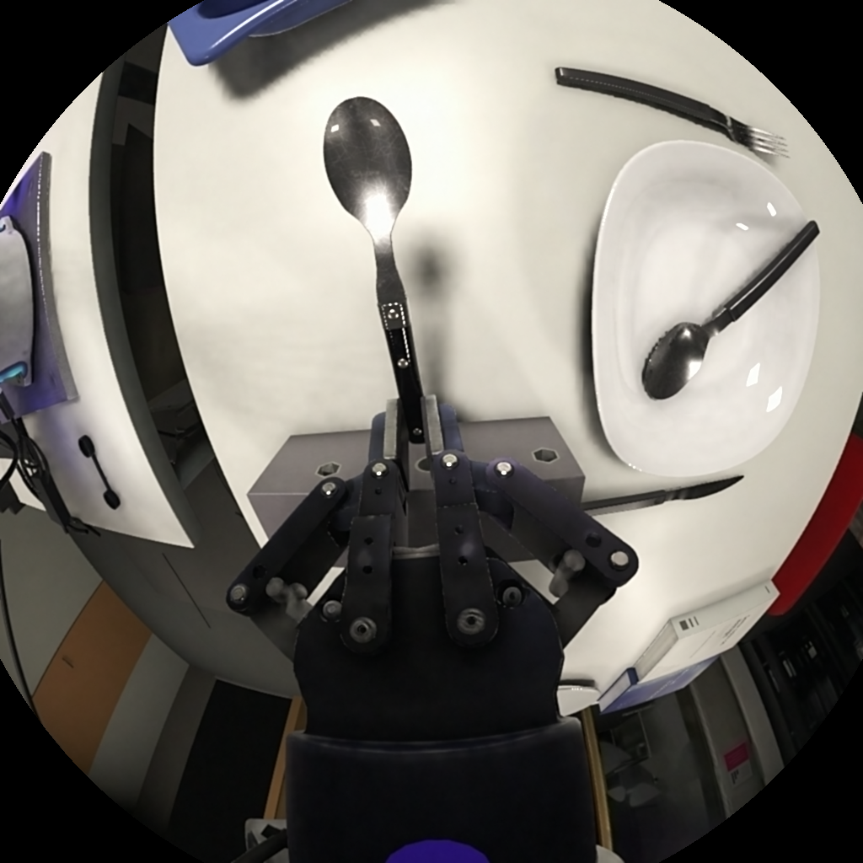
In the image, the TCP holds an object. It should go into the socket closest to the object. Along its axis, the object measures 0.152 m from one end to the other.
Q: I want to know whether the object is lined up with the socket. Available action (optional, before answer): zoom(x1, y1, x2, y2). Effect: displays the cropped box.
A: zoom(310, 360, 480, 530)
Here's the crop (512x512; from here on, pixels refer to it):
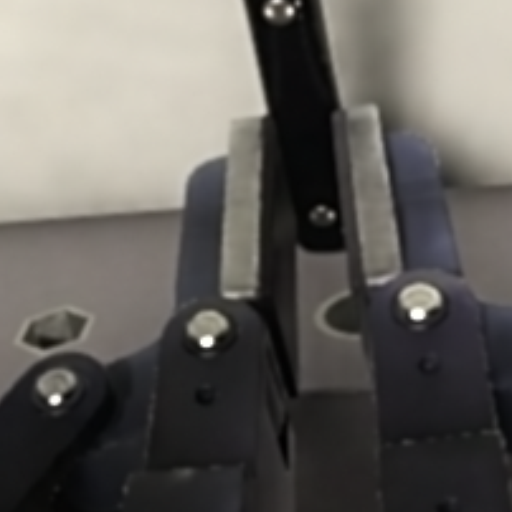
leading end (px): (333, 248)
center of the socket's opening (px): (374, 312)
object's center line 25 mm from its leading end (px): (310, 139)
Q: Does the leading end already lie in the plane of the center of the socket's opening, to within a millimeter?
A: no
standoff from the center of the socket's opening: 12 mm
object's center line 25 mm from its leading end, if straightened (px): (315, 111)
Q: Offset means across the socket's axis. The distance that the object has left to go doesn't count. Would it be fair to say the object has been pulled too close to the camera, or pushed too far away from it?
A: pushed
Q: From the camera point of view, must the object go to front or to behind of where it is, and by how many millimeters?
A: To front, 4 mm
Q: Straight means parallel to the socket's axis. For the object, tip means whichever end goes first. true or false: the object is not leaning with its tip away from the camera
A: false
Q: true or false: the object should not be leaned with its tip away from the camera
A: true
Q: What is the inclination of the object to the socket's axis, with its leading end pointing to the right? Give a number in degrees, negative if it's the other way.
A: 2.5
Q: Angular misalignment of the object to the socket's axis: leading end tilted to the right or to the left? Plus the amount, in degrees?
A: 2.5° right
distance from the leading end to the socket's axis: 7 mm
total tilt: 18.8°
